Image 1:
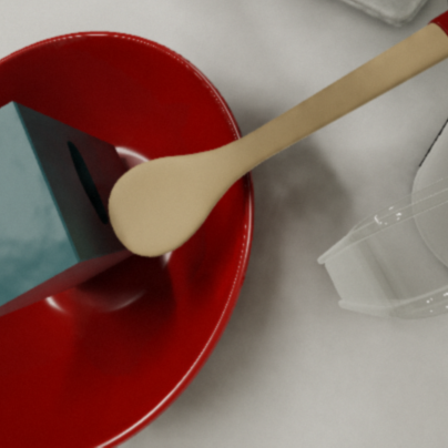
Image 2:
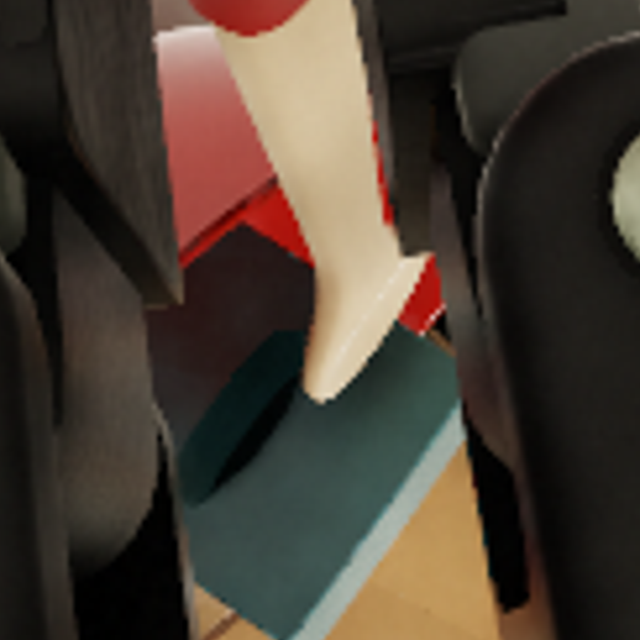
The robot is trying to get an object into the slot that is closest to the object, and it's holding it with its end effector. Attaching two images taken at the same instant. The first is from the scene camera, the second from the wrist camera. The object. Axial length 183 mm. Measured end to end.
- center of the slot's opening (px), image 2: [242, 418]
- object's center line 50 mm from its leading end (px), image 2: [349, 244]
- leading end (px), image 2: [373, 335]
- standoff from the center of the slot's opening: 6 mm
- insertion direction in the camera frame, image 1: [-0.87, 0.49, 0.02]
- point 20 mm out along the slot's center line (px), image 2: [220, 394]
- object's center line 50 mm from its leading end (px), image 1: [249, 151]
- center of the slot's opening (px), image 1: [87, 181]
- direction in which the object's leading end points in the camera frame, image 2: [0.11, 0.37, 0.92]
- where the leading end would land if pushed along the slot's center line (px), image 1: [98, 239]

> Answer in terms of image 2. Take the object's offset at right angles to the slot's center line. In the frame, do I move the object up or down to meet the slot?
down

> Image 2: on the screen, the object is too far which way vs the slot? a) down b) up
b

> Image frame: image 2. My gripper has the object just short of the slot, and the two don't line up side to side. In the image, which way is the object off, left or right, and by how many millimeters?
Right, 22 mm

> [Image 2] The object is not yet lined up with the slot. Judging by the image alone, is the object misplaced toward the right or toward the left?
Toward the right
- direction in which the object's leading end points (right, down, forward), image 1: [-0.86, 0.51, 0.03]
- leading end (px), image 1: [115, 229]
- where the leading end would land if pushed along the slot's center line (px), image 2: [375, 344]

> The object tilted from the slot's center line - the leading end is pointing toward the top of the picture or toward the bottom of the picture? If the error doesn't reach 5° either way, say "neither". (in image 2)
neither
